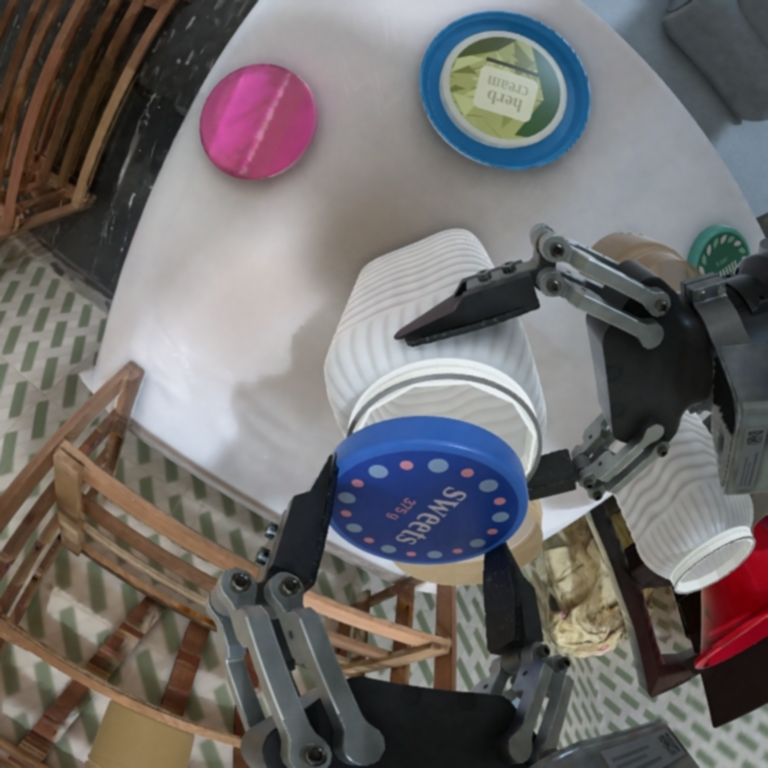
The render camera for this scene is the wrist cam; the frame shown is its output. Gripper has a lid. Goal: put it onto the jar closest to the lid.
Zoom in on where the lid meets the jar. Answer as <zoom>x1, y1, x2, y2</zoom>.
<zoom>210, 160, 660, 610</zoom>
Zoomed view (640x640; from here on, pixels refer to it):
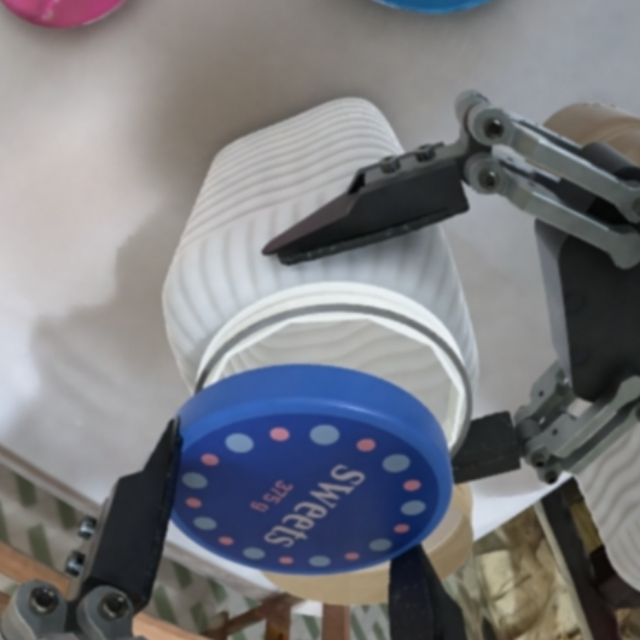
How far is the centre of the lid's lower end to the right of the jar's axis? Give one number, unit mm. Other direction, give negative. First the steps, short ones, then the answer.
Leading end at [304, 473], jar at [332, 427]
Gap along the axis ≈ 7.6 mm
Pushed straight on, it lands at [304, 455]
Its miss has a component of 28.4 px to the left
Scale that way ≈ 3.25 px/mm
Offset = 28.4 / 3.25 = 8.7 mm
Final answer: -8.7
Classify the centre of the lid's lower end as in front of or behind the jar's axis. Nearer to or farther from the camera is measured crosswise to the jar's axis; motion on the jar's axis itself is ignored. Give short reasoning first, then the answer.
Leading end at [304, 473], jar at [332, 427]
Gap along the axis ≈ 7.6 mm
Pushed straight on, it lands at [304, 455]
Its miss has a component of 27.7 px away from the viewer
Scale that way ≈ 2.25 px/mm
Offset = 27.7 / 2.25 = 12.3 mm
Final answer: behind
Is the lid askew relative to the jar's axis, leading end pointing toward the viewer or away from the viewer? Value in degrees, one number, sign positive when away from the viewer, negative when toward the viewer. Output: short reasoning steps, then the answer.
Leading end at [304, 473]
10 mm back along its center line: [303, 500]
If it were straight, that would be at [304, 499]
The difference has a component of 0.8 px away from the viewer
At about 2.08 px/mm, that's 0.8 / 2.08 = 0.4 mm
Its rear end leans asin(0.4 / 10) = 2° that way, so its leading end points toward the viewer
Final answer: -2
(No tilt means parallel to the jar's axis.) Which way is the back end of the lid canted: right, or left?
It's canted left.
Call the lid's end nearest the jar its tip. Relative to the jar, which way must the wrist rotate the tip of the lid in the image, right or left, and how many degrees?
Left, 2 degrees
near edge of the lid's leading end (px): [299, 363]
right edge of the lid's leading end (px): [447, 471]
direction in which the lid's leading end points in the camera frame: [0.11, -0.58, 0.81]
